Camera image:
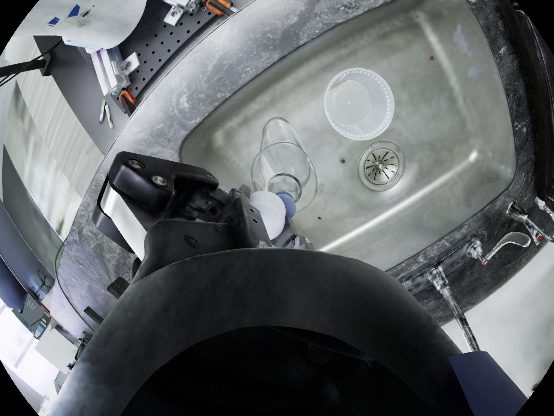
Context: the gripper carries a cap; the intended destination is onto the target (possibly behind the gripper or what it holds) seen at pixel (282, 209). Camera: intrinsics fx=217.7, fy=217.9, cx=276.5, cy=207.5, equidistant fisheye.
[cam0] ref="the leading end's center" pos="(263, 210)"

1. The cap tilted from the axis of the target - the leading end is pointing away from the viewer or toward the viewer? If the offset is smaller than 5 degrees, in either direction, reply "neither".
neither

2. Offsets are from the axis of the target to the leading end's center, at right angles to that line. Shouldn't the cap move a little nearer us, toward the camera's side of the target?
Yes

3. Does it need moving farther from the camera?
No.

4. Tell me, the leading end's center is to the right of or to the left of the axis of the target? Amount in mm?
Left, 13.2 mm

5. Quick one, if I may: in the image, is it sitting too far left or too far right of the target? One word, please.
left
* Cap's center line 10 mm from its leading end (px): (262, 217)
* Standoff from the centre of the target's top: 1.0 mm
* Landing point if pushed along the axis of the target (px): (264, 209)
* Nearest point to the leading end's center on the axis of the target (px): (282, 209)
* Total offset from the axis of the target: 13.5 mm
